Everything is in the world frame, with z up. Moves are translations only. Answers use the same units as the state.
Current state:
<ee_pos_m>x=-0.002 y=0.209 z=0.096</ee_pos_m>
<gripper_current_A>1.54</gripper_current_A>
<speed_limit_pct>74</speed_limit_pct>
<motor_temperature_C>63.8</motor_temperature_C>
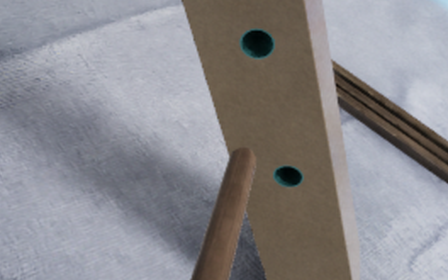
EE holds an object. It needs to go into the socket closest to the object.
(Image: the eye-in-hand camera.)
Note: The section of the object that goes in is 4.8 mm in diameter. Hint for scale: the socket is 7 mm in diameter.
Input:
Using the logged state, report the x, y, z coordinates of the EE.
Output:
x=-0.002 y=0.209 z=0.096

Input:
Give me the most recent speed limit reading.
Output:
74%
